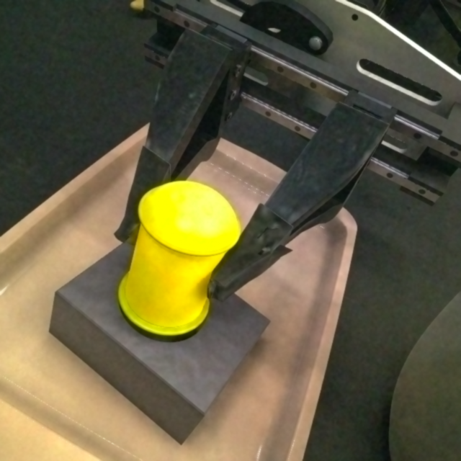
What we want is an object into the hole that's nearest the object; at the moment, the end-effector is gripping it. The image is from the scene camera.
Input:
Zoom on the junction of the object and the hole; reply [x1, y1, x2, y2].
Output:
[50, 120, 290, 360]
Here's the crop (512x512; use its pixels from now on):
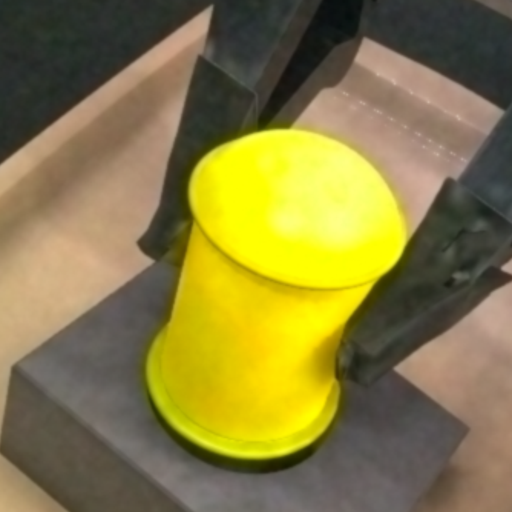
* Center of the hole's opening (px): (244, 386)
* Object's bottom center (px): (244, 378)
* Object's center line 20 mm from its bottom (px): (269, 301)
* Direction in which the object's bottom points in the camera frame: [-0.30, 0.72, 0.63]
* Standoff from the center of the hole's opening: 4.5 mm
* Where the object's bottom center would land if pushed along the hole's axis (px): (237, 392)
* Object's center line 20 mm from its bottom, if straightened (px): (275, 308)

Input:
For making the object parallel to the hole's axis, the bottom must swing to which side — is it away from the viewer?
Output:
Yes

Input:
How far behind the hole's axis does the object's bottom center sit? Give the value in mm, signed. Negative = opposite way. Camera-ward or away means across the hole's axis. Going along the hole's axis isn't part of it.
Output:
-1.9

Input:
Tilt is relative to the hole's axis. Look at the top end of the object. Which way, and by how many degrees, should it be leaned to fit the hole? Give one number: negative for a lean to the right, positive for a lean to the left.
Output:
-4°

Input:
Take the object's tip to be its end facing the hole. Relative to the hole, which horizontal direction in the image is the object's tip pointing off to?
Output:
Right
